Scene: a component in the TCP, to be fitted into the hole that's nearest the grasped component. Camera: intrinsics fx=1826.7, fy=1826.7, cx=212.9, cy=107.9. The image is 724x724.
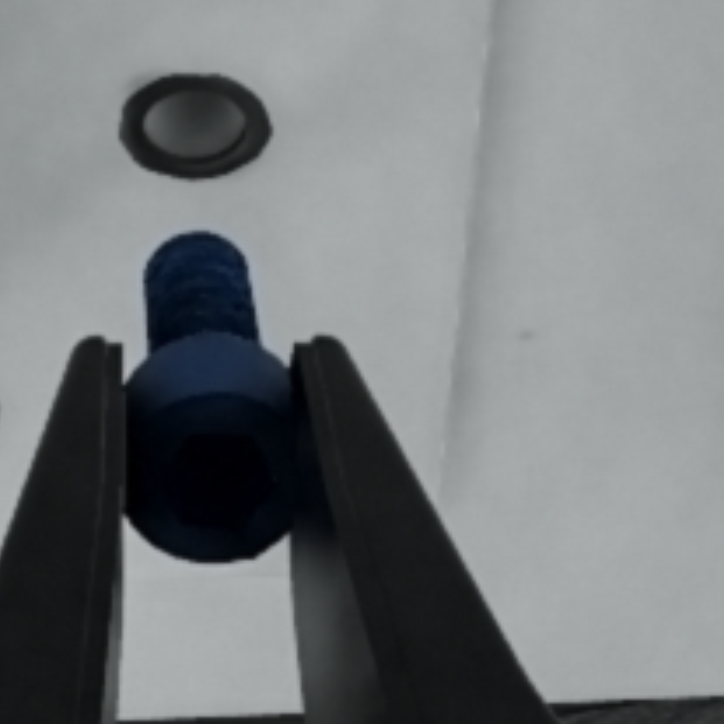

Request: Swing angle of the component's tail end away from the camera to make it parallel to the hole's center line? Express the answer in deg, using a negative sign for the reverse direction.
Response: 23
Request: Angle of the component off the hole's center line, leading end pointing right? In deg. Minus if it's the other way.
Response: -1
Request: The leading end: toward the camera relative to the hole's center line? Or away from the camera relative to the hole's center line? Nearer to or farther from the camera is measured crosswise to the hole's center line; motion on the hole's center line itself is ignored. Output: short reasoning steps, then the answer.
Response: Leading end at x=196, y=276, hole at x=194, y=128
Gap along the axis ≈ 18.2 mm
Pushed straight in, it lands at x=191, y=113
Its miss has a component of 15.1 px toward the camera
Scale that way ≈ 8.47 px/mm
Offset = 15.1 / 8.47 = 1.8 mm
Final answer: toward
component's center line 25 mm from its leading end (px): x=205, y=446
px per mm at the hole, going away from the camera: 8.4
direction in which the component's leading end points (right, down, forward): [-0.03, -0.35, 0.94]
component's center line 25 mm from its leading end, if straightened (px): x=205, y=556
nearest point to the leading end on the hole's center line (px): x=200, y=291
